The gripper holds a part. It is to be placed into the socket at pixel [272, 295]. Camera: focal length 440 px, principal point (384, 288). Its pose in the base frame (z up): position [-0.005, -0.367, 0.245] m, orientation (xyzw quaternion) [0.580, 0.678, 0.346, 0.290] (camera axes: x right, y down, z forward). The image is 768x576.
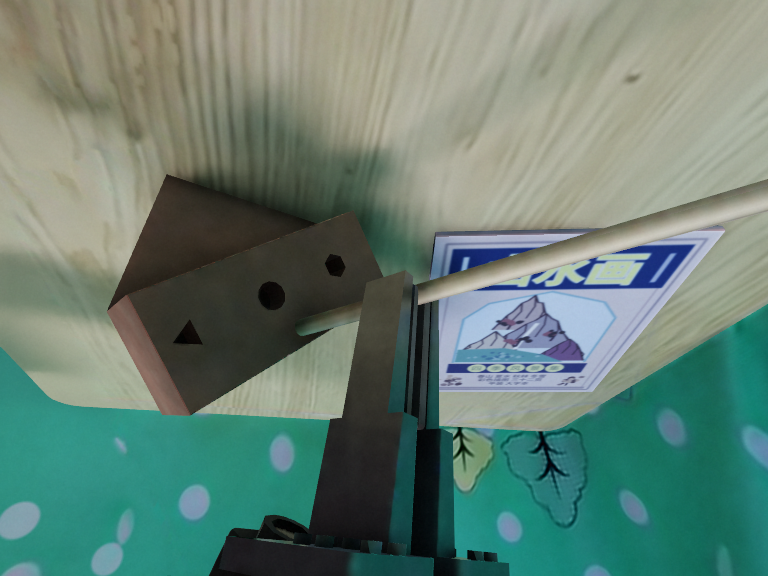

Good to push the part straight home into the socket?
Not yet. Tilt the part's rear end 13° nearer to the camera, pivoting on its leading end. Shift the part 14.9 mm toward the top of the picture and 4.7 mm nearer to the camera. Then push it straight in.
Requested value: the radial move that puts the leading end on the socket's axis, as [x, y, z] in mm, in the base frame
[-9.1, -9.5, -8.5]
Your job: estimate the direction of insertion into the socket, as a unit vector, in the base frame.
[0.80, -0.53, -0.27]
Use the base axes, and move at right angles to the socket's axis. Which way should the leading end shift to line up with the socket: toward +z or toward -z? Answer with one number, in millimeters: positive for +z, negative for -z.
-8.5
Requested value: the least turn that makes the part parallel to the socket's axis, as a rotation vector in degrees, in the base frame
[7, 5, 10]
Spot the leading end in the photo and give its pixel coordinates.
(299, 328)
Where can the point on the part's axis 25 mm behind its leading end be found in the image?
(349, 314)
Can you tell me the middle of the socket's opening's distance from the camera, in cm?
17.2 cm
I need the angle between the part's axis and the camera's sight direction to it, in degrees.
44
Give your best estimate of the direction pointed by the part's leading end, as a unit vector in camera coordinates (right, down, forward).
[-0.79, 0.25, 0.56]
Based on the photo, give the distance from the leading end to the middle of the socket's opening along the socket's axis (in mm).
3.7
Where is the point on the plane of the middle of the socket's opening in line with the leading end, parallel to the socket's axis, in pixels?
(295, 329)
